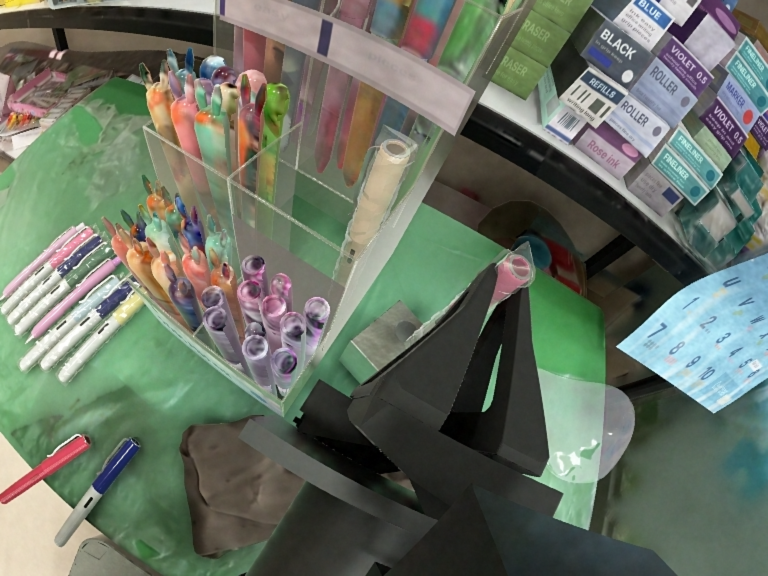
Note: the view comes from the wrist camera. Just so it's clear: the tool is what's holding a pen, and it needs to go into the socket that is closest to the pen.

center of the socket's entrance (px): [406, 331]
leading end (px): [414, 346]
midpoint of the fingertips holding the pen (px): [503, 276]
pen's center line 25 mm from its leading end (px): [425, 338]
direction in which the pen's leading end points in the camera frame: [-0.22, 0.37, 0.90]
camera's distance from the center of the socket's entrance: 25.9 cm
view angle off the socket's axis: 27°
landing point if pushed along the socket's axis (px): [414, 346]
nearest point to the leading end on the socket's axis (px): [406, 331]
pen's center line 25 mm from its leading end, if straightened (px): [427, 335]
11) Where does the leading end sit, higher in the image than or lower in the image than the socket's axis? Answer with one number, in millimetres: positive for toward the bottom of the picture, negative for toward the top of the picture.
11.0
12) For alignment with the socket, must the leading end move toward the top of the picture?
yes
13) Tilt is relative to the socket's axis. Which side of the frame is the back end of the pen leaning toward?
Left
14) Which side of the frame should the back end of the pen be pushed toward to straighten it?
Right
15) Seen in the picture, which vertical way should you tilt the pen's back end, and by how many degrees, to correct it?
Up, 4°
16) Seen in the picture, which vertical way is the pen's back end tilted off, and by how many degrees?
Down, 4°
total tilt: 5°
